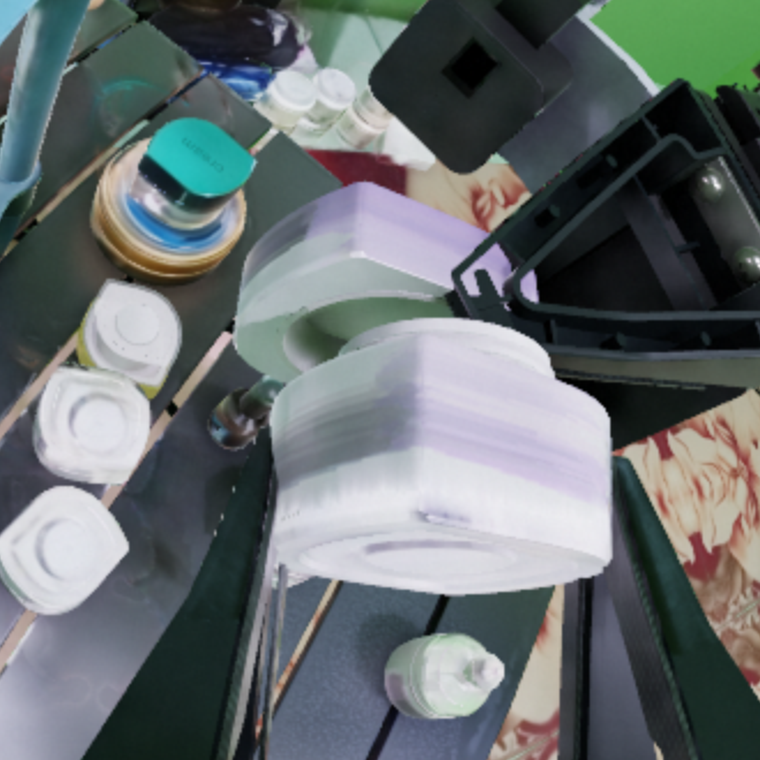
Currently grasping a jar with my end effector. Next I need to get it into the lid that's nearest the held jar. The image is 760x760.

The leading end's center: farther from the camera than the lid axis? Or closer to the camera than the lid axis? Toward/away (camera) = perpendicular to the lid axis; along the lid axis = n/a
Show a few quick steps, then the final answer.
Leading end at [443, 368], lid at [388, 351]
Gap along the axis ≈ 7.2 mm
Pushed straight in, it lands at [443, 330]
Its miss has a component of 21.8 px closer to the camera
Scale that way ≈ 2.63 px/mm
Offset = 21.8 / 2.63 = 8.3 mm
=> Closer
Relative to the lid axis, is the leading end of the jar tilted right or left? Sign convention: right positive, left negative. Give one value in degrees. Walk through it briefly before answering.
Leading end at [443, 368]
30 mm back along its center line: [439, 545]
If it were straight, that would be at [443, 545]
The difference has a component of 3.6 px left
At about 6.46 px/mm, that's 3.6 / 6.46 = 0.6 mm
Its tail end leans asin(0.6 / 30) = 1° that way, so its leading end points right
=> +1
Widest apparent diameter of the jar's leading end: 213 px
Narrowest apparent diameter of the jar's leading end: 90 px
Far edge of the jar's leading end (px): [439, 408]
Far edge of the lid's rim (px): [390, 394]
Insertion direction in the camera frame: [0.01, -0.95, 0.31]
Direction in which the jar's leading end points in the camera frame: [0.03, -0.95, 0.30]
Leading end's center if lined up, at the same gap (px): [387, 388]
